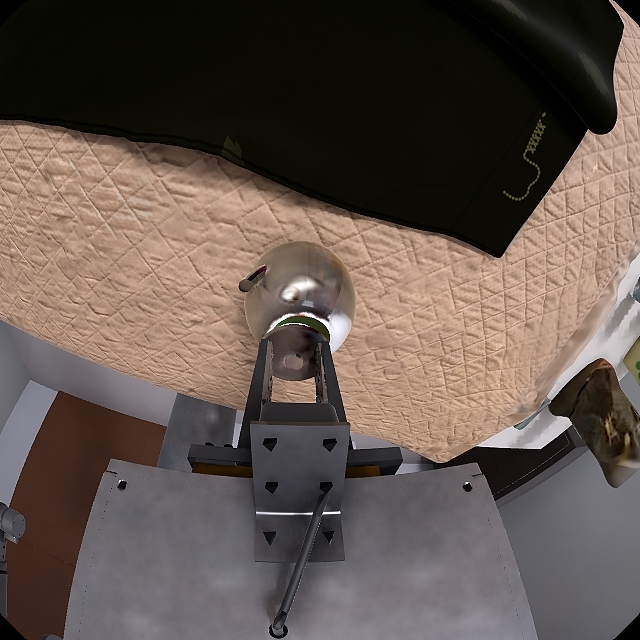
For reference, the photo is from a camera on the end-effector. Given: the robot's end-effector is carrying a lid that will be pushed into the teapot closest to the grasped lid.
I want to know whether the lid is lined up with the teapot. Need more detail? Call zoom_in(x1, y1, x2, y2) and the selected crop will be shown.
zoom_in(230, 260, 380, 410)
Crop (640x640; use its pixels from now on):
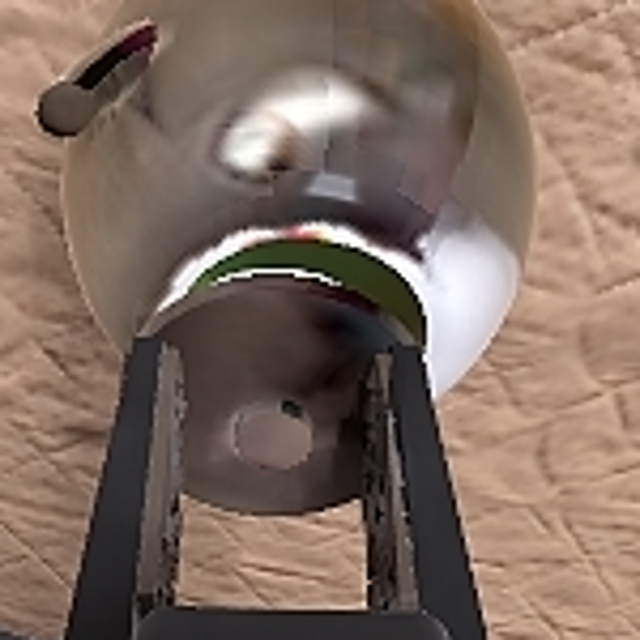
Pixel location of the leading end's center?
[275, 363]
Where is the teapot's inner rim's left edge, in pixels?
[173, 337]
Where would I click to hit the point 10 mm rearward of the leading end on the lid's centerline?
[274, 406]
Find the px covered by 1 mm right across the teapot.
6.4
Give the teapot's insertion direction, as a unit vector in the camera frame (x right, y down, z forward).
[-0.06, -0.62, 0.78]
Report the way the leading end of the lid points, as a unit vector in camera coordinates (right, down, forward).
[-0.06, -0.57, 0.82]
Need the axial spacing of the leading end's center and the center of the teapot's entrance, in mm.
5.7 mm
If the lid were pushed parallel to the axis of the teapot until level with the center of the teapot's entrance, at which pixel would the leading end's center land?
[275, 337]
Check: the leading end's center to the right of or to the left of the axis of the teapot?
left
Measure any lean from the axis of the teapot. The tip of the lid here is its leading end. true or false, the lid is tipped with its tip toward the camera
false
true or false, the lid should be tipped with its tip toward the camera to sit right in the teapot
true
